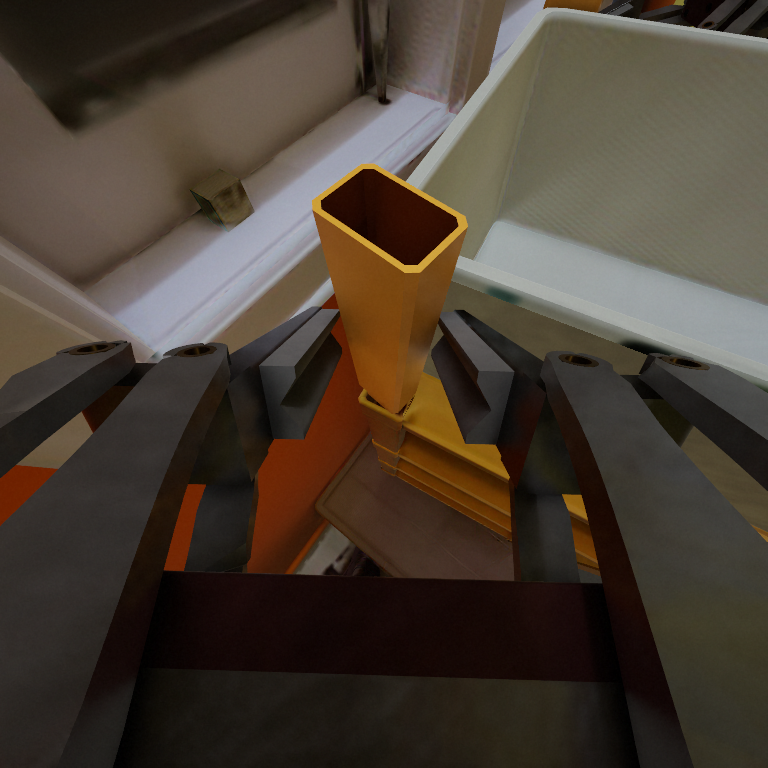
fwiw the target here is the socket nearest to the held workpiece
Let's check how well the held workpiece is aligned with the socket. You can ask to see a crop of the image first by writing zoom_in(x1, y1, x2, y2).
zoom_in(310, 290, 460, 440)
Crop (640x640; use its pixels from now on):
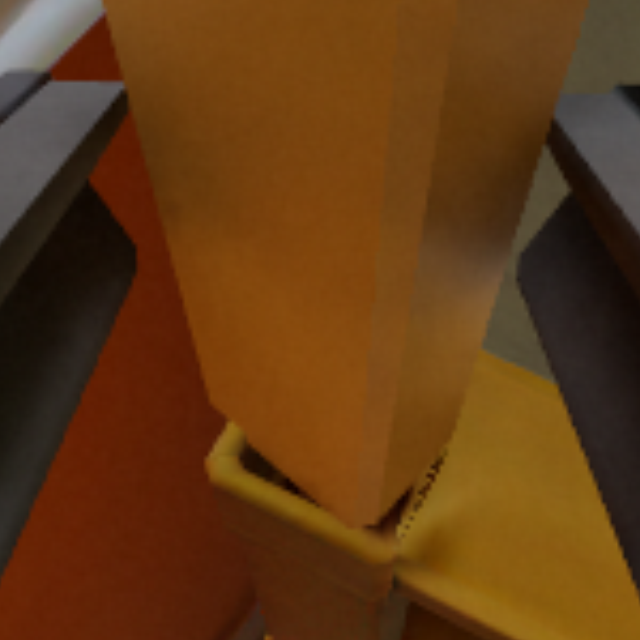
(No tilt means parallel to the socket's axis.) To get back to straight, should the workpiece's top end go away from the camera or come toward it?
Away
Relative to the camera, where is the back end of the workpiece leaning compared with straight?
Toward the camera
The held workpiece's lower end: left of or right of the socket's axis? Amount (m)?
0.000 m
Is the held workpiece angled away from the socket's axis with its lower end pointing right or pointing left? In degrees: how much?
left, 1°
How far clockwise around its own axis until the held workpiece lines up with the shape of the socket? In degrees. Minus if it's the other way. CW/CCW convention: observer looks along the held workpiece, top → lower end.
-13
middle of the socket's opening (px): (326, 457)
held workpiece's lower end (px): (329, 450)
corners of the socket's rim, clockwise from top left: (281, 382), (420, 450), (374, 536), (232, 464)
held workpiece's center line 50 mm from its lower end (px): (329, 331)
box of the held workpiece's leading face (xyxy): [239, 370, 419, 535]
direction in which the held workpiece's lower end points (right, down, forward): [0.01, 0.35, 0.94]
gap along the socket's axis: 0.004 m
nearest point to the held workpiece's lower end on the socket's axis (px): (326, 448)
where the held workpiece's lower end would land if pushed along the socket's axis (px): (329, 459)
